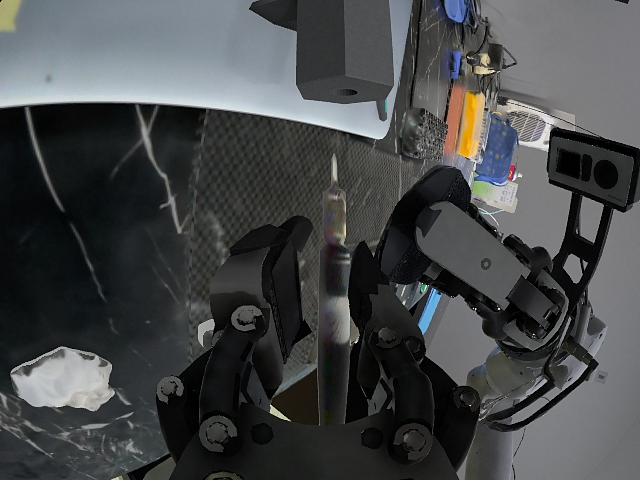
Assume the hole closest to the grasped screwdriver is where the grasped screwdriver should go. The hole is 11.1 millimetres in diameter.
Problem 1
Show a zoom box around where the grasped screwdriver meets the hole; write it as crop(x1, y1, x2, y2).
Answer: crop(240, 30, 430, 220)
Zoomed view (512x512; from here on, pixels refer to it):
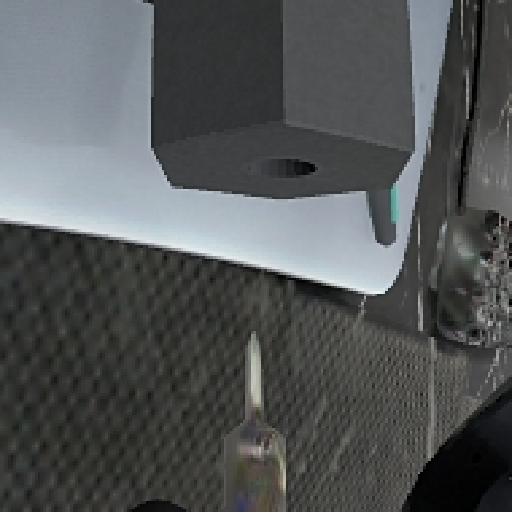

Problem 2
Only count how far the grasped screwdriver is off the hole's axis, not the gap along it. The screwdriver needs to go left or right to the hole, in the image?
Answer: Right

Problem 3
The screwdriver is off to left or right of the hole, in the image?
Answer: Left
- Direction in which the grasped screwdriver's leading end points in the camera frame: [0.00, -1.00, 0.07]
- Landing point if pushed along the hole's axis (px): (253, 176)
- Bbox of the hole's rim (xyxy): [248, 158, 317, 177]

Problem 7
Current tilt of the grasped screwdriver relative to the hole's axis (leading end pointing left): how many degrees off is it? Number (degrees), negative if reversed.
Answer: 0.8

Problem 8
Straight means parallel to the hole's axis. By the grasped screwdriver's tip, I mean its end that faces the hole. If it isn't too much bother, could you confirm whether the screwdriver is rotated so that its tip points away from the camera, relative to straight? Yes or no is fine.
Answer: Yes

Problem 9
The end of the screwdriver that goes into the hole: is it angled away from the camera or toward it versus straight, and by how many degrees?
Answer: Away from the camera, 16.5°
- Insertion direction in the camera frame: [0.00, -0.98, -0.22]
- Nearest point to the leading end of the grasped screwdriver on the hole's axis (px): (283, 328)

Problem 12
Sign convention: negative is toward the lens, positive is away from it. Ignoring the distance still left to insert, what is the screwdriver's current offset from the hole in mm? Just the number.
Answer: 4.8

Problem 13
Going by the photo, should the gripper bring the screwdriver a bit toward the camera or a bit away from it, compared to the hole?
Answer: A bit toward the camera, 4.8 mm.
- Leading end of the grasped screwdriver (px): (253, 330)
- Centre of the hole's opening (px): (282, 168)
